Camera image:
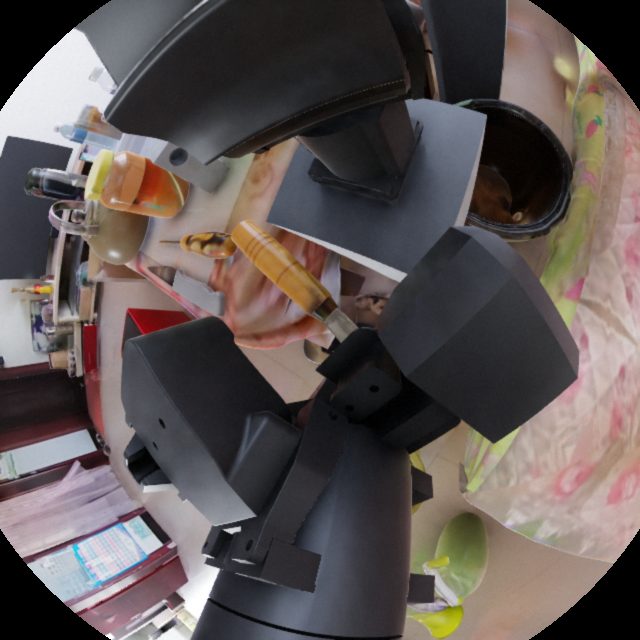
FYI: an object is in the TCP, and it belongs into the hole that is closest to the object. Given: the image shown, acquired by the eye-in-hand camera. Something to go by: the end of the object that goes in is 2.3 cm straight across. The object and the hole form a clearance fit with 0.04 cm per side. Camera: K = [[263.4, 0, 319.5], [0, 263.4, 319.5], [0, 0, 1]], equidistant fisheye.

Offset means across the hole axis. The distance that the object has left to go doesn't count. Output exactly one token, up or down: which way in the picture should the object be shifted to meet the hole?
down
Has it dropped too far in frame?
No
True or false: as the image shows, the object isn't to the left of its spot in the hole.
False
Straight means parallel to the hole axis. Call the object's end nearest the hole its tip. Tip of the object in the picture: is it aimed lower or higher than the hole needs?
higher
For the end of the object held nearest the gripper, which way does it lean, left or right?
right
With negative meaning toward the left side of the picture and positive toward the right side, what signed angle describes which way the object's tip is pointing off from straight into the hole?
-6°
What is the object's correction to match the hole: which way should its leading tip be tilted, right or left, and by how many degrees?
Right, 6 degrees
